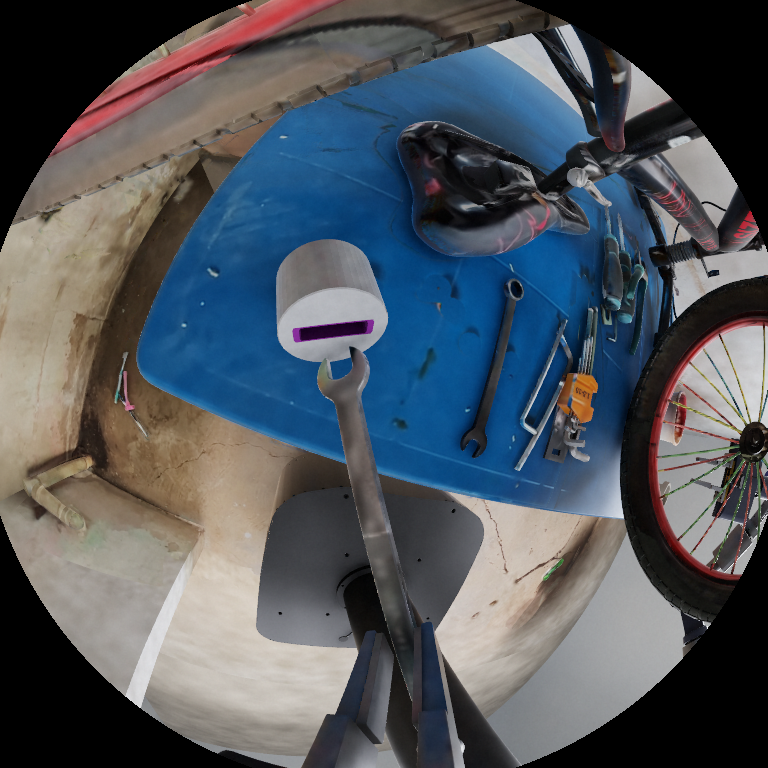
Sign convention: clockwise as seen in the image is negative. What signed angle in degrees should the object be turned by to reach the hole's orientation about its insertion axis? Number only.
-33.1

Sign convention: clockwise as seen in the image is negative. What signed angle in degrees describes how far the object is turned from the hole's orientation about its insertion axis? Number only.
33.1

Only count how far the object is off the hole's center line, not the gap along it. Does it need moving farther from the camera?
No.

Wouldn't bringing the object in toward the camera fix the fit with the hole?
Yes

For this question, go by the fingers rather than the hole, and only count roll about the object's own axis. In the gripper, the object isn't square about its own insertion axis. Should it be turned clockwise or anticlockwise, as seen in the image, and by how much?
clockwise, 13.5°

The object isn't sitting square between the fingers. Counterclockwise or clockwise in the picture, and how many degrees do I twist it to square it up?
Clockwise, 13.5°
